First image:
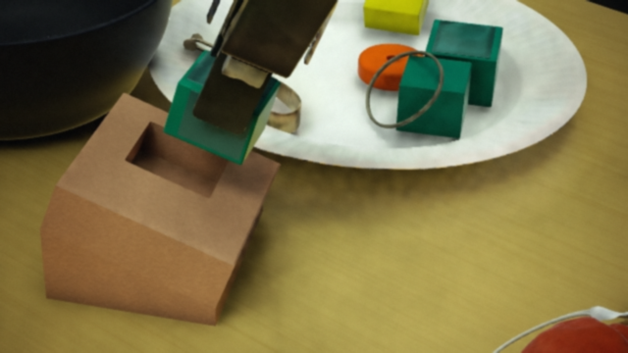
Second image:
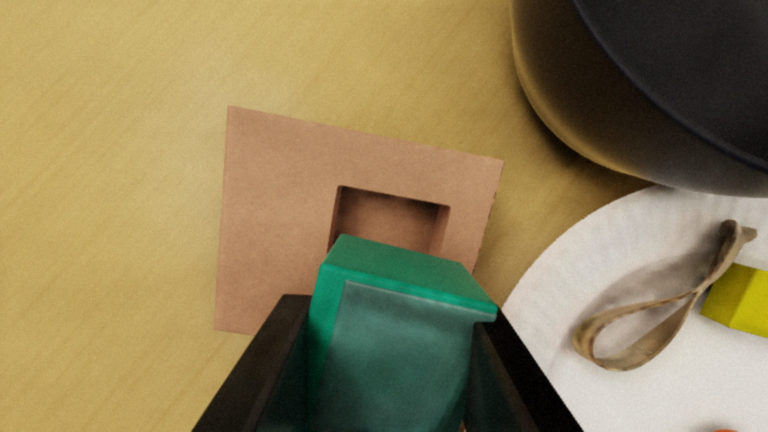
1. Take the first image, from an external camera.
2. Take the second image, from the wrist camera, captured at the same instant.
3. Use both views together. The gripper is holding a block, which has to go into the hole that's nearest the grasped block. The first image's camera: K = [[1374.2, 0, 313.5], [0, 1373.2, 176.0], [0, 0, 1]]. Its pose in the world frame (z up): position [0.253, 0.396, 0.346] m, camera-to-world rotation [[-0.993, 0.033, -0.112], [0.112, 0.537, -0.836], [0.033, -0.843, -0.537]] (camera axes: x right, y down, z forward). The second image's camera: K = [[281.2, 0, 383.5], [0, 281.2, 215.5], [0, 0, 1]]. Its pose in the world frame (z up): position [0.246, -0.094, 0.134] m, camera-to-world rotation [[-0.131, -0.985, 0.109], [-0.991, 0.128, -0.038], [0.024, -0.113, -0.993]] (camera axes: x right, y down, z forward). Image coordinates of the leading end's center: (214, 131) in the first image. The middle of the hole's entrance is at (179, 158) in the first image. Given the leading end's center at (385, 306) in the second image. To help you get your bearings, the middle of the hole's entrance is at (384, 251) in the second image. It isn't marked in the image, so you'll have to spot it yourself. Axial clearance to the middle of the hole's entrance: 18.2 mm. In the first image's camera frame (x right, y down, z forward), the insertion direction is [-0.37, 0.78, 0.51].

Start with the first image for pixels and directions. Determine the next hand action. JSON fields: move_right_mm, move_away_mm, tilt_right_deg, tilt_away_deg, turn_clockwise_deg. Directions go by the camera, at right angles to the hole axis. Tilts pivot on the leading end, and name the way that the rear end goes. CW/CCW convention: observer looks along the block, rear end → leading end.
{"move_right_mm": -9.2, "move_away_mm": -1.3, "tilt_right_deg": 4, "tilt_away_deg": 1, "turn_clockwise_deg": -3}
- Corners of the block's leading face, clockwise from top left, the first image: (189, 98), (264, 130), (241, 166), (162, 132)
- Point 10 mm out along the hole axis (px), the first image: (186, 139)
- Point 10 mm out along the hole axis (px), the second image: (384, 263)
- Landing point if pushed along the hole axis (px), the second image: (384, 277)
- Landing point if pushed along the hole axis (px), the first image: (200, 165)

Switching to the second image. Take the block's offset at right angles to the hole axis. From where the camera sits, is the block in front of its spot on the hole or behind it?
behind

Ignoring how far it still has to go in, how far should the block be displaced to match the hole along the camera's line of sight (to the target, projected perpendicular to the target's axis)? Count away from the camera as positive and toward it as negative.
-9 mm

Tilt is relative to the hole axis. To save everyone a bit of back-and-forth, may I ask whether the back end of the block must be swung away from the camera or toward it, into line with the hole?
Away

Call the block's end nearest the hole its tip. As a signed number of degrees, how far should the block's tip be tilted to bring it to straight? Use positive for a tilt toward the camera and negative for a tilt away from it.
+4.0°
